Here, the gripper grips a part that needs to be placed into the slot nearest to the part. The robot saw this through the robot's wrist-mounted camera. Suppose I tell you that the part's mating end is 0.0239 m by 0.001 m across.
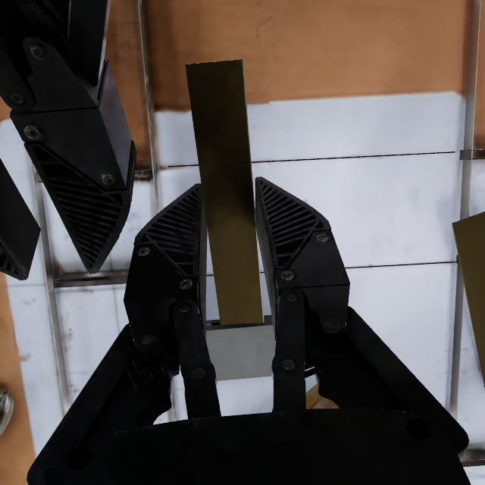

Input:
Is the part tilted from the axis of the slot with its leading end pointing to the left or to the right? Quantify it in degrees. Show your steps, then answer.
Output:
Leading end at [242, 323]
50 mm back along its center line: [233, 242]
If it were straight, that would be at [236, 249]
The difference has a component of 2.5 px to the left
At about 2.06 px/mm, that's 2.5 / 2.06 = 1.2 mm
Its back end leans asin(1.2 / 50) = 1° that way, so its leading end points to the right
Answer: 1 degree right
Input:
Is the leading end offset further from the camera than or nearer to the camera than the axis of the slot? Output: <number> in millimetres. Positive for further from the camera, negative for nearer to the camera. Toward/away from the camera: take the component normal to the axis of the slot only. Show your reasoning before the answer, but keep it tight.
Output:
Leading end at [242, 323], slot at [233, 322]
Gap along the axis ≈ 4.4 mm
Pushed straight in, it lands at [242, 329]
Its miss has a component of 7.6 px nearer to the camera
Scale that way ≈ 1.31 px/mm
Offset = 7.6 / 1.31 = 5.8 mm
Answer: -5.8
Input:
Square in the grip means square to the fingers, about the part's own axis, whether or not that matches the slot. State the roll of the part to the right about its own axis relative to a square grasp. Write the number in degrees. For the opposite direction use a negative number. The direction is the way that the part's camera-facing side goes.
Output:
-5
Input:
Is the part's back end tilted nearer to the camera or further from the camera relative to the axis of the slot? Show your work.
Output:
If it were straight, the part would be seen about 45° from end-on
It's seen about 52° from end-on
Its back end leans 52 - 45 = 7° further from the camera, so its leading end points nearer to the camera
Answer: Further
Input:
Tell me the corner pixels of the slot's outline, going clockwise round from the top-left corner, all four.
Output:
[211, 323], [254, 319], [255, 321], [211, 325]
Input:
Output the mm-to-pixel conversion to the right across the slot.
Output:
1.8
